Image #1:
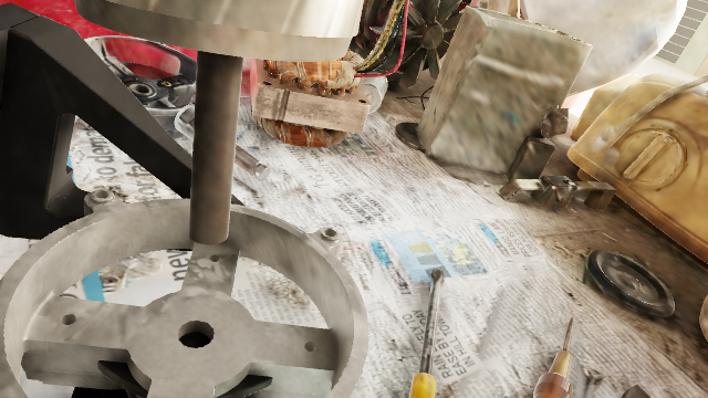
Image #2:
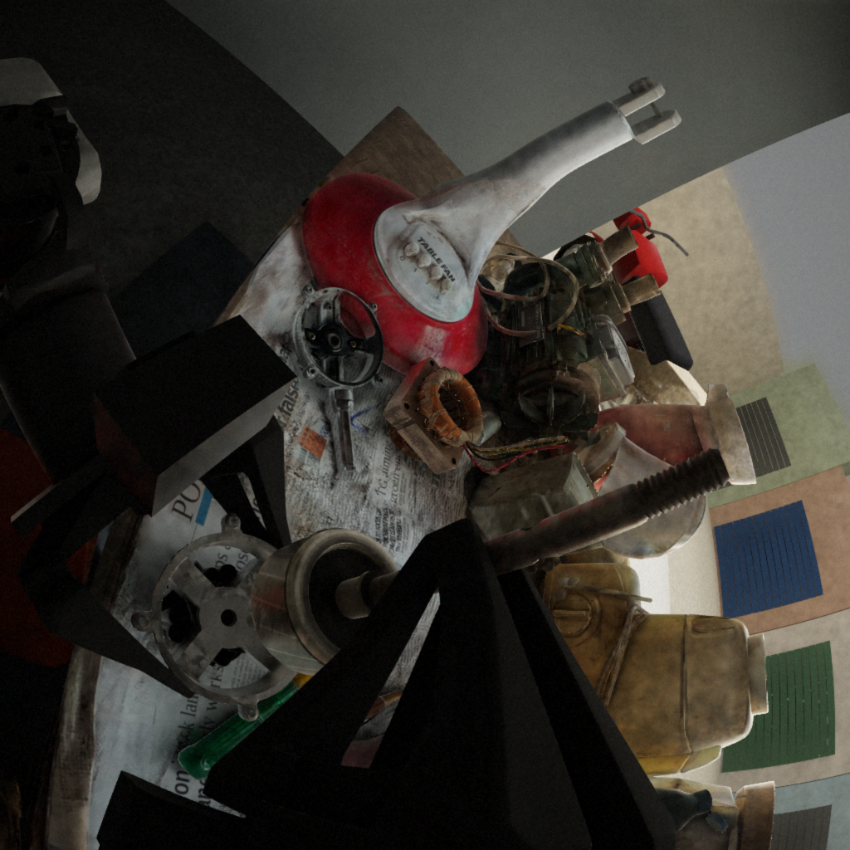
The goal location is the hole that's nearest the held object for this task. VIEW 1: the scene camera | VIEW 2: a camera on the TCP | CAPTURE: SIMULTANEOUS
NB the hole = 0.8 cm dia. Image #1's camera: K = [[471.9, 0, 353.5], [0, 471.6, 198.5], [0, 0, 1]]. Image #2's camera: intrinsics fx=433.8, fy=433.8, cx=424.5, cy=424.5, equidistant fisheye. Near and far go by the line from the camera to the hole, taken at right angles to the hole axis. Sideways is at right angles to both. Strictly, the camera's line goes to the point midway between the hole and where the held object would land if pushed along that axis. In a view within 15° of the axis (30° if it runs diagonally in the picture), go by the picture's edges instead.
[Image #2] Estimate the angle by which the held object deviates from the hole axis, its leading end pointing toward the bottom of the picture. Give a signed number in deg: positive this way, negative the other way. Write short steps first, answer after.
Leading end at [255, 620]
50 mm back along its center line: [322, 606]
If it were straight, that would be at [321, 627]
The difference has a component of 21.4 px toward the top of the picture
At about 3.03 px/mm, that's 21.4 / 3.03 = 7.1 mm
Its back end leans asin(7.1 / 50) = 8° that way, so its leading end points toward the bottom of the picture
=> +8
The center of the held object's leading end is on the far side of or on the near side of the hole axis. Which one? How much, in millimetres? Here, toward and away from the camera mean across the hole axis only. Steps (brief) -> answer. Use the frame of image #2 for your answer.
Image #2: leading end at [255, 620], hole at [228, 617]
Image #1: leading end at [208, 234], hole at [196, 333]
Let g be the gap along the axis, d the offset away from image #2's camera, and s the offset downward in image #2
s ≈ -0.2 mm
In image #2 it looks 11.0 mm out along the axis: 0.37 g + 0.93 d = 11.0
In image #1 it looks 19.8 mm out along the axis: 0.65 g + 0.39 d - 0.66 s = 19.8
Solving: g = 30.4 mm, d = -0.3 mm
=> near side, 0.3 mm
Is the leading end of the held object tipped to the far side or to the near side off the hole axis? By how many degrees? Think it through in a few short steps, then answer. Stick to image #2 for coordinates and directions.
Leading end at [255, 620]
50 mm back along its center line: [322, 606]
If it were straight, that would be at [321, 627]
The difference has a component of 1.5 px to the far side
At about 2.6 px/mm, that's 1.5 / 2.6 = 0.6 mm
Its back end leans asin(0.6 / 50) = 1° that way, so its leading end points to the near side
=> near side, 1°
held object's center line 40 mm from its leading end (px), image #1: [222, 34]
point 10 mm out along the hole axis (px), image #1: [200, 304]
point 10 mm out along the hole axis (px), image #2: [236, 619]
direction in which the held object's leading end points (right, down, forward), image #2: [-0.73, 0.43, 0.53]
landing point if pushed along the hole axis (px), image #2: [228, 617]
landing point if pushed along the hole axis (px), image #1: [194, 333]
